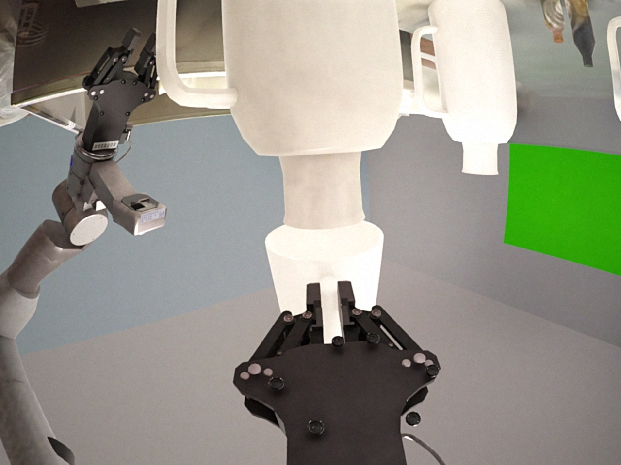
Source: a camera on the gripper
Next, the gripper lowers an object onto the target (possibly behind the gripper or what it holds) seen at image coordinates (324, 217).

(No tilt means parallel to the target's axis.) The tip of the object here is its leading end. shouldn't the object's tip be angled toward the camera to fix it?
no
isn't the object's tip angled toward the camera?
yes
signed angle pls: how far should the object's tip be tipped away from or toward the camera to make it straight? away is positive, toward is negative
+4°
